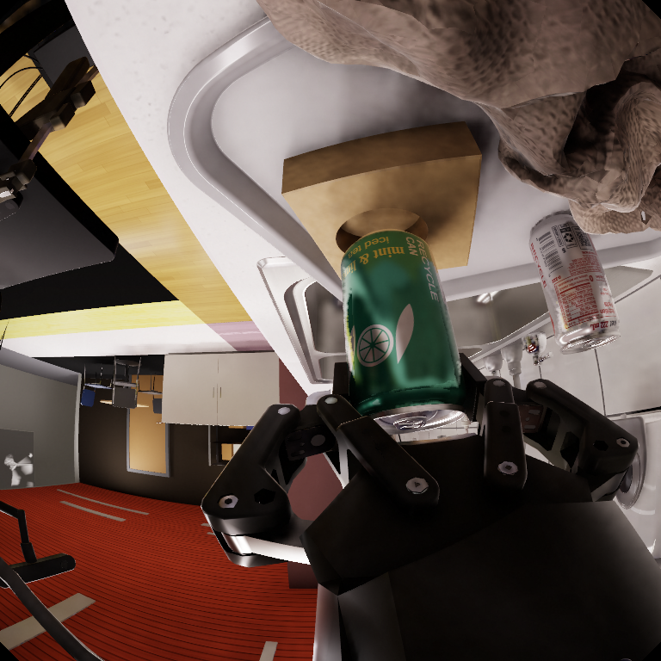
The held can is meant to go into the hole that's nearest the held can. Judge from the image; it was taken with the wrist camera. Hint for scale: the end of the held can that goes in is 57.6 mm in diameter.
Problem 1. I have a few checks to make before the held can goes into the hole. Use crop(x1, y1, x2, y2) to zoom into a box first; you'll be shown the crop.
crop(250, 180, 580, 510)
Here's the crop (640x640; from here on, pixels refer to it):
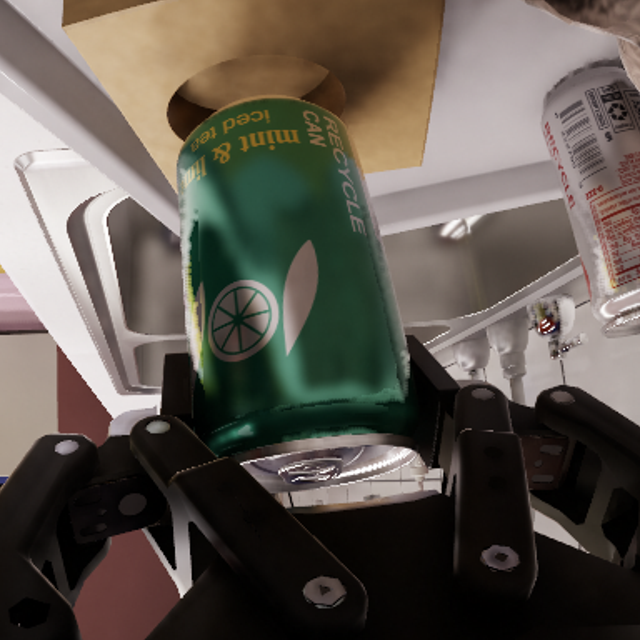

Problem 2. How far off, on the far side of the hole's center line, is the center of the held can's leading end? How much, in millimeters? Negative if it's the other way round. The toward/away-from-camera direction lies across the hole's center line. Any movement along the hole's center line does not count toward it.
2.9

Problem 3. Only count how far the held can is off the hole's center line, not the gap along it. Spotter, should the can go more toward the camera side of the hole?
Yes

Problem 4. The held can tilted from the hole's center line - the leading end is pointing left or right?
left

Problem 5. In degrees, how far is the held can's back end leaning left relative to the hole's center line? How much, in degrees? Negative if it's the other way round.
-2

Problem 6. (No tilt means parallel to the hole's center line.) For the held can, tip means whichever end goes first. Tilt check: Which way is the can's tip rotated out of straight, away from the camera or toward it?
The tip is rotated 11° away from the camera.

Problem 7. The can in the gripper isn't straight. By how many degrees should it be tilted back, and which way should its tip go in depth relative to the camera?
11°, tip toward the camera

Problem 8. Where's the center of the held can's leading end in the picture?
[262, 145]

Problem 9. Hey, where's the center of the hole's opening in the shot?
[257, 111]

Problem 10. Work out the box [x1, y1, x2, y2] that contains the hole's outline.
[166, 54, 345, 155]

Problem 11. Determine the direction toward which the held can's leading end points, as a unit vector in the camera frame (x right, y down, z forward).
[-0.03, -0.88, 0.48]

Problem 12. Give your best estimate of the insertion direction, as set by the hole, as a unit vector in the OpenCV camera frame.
[-0.04, -0.95, 0.30]

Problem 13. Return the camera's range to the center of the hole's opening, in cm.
20.3 cm

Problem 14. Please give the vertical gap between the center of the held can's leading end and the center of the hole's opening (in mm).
11.5

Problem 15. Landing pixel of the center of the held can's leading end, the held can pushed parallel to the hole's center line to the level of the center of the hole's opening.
[258, 115]

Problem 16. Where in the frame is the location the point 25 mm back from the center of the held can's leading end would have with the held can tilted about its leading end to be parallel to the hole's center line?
[272, 214]
